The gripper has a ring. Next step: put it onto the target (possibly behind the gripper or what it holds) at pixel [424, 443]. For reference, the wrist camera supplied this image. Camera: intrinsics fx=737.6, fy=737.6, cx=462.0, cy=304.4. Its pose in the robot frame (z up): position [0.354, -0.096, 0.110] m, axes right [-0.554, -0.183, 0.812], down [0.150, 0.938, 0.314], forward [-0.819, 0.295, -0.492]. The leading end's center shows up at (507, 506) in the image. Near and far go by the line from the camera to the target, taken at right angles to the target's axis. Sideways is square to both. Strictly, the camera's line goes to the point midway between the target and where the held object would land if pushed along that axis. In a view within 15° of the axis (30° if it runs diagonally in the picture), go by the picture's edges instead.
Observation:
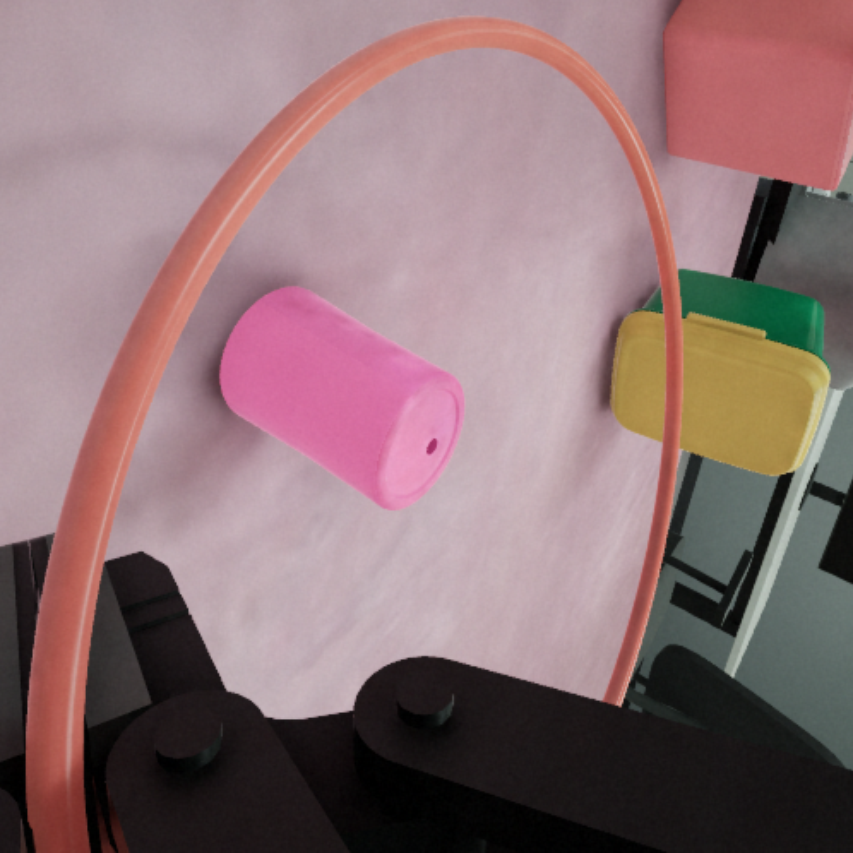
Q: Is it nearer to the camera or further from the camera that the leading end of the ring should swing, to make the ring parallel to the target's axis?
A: Nearer
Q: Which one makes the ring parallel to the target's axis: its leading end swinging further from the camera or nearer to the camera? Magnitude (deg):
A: Nearer, 9 degrees
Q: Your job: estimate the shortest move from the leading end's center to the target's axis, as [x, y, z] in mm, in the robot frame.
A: [-11.2, 3.8, 0.0]
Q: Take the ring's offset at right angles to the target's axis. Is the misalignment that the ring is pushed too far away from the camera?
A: No
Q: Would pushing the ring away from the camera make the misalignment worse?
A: No
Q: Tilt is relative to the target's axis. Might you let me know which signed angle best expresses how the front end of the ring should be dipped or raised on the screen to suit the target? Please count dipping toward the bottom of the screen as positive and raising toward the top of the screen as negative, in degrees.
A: -11°
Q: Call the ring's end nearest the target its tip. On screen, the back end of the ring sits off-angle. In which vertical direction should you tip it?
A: Down
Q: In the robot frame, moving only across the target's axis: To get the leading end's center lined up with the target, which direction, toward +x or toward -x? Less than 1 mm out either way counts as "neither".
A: -x
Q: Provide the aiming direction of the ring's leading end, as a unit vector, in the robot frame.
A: [-0.03, 0.24, -0.97]
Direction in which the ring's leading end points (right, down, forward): [-0.82, -0.09, 0.57]
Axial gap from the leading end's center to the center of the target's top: 24 mm
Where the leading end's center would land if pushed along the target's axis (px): (389, 443)
